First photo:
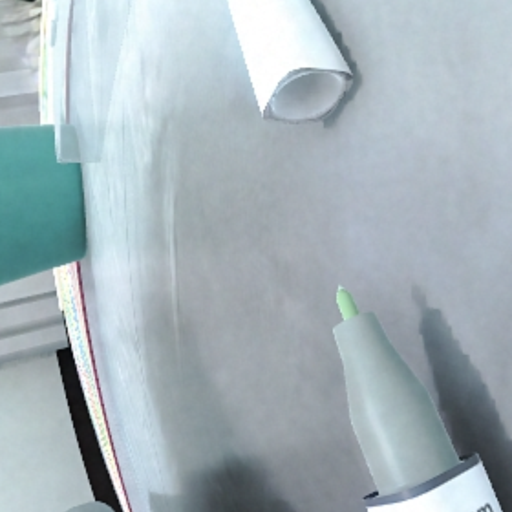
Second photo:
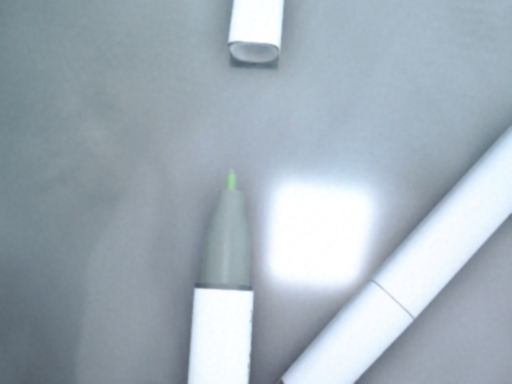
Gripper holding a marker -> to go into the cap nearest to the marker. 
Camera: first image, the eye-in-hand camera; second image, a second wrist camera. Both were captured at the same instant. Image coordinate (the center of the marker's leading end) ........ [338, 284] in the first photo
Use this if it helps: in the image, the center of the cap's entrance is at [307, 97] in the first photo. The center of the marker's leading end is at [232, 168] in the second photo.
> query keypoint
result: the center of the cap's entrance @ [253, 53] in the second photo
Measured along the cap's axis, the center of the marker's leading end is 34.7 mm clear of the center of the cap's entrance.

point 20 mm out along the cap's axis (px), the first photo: [346, 190]
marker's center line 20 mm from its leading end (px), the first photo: [392, 413]
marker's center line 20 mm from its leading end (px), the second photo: [227, 246]
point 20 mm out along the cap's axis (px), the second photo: [246, 122]
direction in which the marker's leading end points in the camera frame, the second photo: [0.05, -0.98, 0.17]
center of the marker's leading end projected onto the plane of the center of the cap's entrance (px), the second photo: [245, 42]
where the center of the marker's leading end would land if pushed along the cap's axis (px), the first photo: [270, 104]
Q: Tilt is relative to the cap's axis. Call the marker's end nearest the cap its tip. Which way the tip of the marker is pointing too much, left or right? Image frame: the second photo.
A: It points too much to the left.
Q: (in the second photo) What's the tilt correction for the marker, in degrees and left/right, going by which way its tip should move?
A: 2° right
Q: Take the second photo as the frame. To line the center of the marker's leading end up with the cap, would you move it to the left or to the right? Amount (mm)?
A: 3 mm right
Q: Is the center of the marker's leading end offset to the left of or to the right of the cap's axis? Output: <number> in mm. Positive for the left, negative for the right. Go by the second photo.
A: 3
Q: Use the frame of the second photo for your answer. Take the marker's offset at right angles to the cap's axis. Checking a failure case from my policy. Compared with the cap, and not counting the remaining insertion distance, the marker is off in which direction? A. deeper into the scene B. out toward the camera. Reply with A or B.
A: B
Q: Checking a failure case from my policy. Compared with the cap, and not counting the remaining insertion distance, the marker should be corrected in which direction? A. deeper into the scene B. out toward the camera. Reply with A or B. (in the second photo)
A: A
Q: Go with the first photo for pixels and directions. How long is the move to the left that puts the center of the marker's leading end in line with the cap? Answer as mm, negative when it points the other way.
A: -6
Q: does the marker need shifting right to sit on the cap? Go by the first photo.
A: yes
